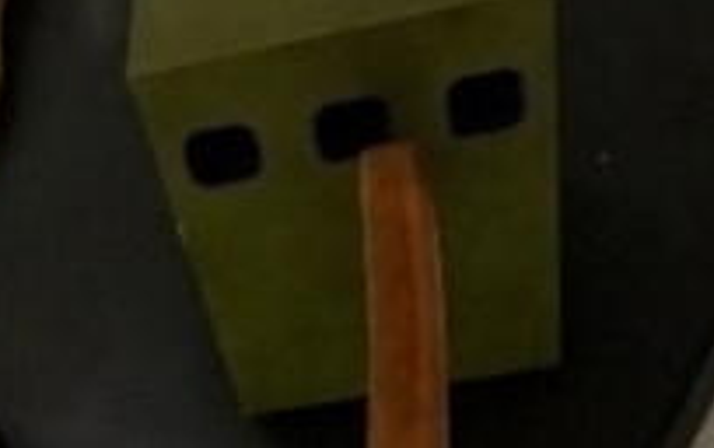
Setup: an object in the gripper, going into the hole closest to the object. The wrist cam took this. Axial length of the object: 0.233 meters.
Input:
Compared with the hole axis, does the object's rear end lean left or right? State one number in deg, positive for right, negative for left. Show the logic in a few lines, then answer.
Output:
Leading end at [393, 160]
30 mm back along its center line: [401, 311]
If it were straight, that would be at [404, 309]
The difference has a component of 2.6 px left
At about 7.75 px/mm, that's 2.6 / 7.75 = 0.3 mm
Its rear end leans asin(0.3 / 30) = 1° that way, so its leading end points right
=> -1
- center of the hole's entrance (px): [351, 130]
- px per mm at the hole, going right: 6.9
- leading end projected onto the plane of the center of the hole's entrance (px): [390, 120]
